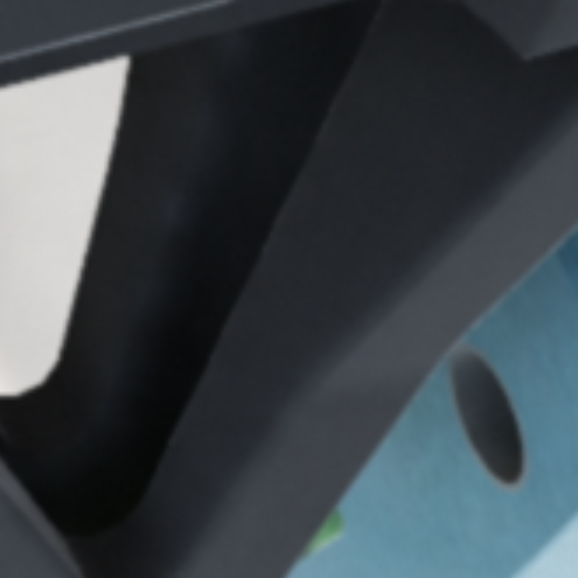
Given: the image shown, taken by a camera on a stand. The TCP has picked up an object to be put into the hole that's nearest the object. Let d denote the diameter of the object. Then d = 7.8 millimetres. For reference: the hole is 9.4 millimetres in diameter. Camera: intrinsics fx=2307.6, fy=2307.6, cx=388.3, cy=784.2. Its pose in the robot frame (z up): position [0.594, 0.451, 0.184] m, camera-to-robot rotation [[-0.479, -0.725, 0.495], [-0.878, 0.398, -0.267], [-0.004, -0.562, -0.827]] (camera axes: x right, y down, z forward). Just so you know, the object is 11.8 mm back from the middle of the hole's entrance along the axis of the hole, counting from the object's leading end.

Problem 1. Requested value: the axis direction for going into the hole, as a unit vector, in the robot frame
[0.00, -1.00, 0.00]

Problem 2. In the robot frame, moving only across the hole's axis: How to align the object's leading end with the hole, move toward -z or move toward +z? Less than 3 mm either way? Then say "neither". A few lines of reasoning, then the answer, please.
Move toward the bottom of the picture ≈ 0.6 mm, along [-0.78, 0.00, -0.63]
Move away from the viewer ≈ 0.1 mm, along [0.63, 0.00, -0.78]
z: 0.6 × -0.63 + 0.1 × -0.78 = -0.5 mm
Final answer: neither

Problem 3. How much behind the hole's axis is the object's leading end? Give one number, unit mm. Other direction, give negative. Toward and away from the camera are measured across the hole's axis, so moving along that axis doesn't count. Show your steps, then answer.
Leading end at [328, 473], hole at [487, 417]
Gap along the axis ≈ 11.8 mm
Pushed straight in, it lands at [484, 409]
Its miss has a component of 0.4 px toward the viewer
Scale that way ≈ 5.46 px/mm
Offset = 0.4 / 5.46 = 0.1 mm
Final answer: -0.1

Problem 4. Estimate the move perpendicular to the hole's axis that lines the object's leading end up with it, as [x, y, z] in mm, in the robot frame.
[-0.4, 0.0, -0.4]

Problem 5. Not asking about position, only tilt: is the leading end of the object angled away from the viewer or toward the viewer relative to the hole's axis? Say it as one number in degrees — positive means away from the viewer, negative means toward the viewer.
-14

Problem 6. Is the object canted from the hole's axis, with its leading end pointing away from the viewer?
no

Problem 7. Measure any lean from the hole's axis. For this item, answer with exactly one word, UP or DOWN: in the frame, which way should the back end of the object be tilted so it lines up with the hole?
UP

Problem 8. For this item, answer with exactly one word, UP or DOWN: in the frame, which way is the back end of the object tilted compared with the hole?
DOWN
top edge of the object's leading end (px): [297, 421]
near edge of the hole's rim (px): [512, 408]
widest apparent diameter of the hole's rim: 142 px
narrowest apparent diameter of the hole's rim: 51 px
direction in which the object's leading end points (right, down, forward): [0.85, -0.52, 0.01]
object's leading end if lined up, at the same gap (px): [331, 481]
